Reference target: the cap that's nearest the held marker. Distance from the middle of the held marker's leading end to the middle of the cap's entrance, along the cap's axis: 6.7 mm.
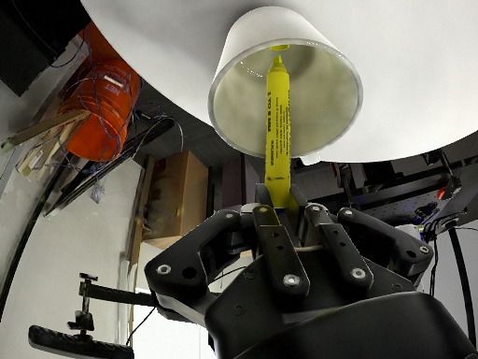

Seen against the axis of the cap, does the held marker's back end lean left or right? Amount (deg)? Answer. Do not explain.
0°
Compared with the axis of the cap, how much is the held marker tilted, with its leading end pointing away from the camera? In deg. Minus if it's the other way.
+2
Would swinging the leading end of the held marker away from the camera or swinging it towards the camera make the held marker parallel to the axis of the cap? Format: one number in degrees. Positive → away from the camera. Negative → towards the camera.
-2
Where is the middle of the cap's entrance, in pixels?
[278, 46]
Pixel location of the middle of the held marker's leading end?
[277, 55]
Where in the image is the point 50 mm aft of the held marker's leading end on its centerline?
[279, 121]
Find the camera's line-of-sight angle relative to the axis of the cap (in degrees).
65°
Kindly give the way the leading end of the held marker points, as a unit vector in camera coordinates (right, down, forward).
[0.01, -1.00, -0.08]
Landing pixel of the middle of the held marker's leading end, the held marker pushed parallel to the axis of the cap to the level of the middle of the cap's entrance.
[277, 47]
